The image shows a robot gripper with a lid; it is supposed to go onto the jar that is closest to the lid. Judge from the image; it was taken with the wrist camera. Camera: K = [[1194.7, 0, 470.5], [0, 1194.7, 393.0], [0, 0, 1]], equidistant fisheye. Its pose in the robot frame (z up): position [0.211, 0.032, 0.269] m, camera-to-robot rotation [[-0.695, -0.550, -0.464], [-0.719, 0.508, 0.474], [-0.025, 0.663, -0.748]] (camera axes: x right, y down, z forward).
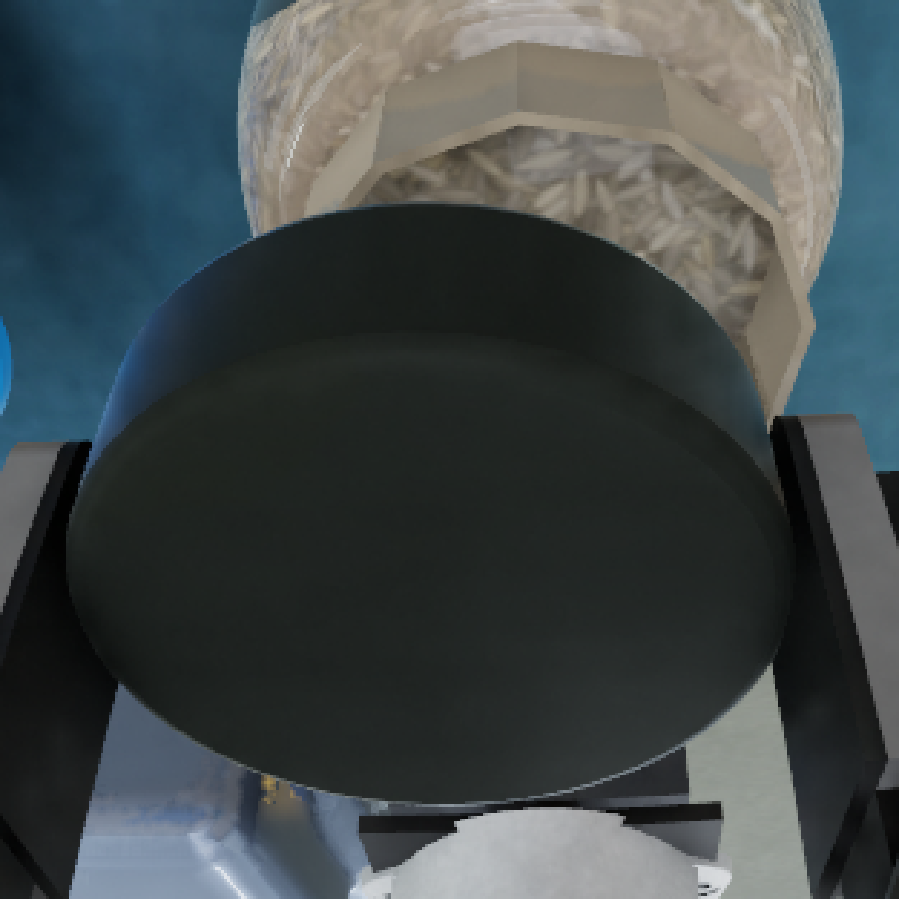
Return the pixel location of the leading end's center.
(435, 472)

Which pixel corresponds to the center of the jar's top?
(550, 348)

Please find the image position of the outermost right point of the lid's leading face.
(757, 472)

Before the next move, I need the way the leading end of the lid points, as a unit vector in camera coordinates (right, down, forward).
[0.01, -0.67, 0.75]

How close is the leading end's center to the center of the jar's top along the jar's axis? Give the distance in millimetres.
17 mm

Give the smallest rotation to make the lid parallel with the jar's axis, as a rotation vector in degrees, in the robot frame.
[0, 1, 0]

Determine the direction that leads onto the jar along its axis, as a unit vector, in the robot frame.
[0.00, 0.00, -1.00]

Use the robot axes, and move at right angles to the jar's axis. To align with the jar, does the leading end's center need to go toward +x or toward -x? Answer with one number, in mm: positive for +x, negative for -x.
-7

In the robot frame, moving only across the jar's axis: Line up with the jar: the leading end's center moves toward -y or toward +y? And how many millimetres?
-y, 9 mm

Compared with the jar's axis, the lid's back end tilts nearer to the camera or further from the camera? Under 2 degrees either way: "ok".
ok

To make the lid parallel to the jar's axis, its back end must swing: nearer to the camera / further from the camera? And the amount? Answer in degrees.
0 degrees

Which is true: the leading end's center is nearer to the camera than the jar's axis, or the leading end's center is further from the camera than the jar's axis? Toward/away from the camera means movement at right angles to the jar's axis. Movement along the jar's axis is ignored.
Further

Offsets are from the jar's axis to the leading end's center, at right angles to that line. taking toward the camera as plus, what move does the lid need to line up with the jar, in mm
+2 mm
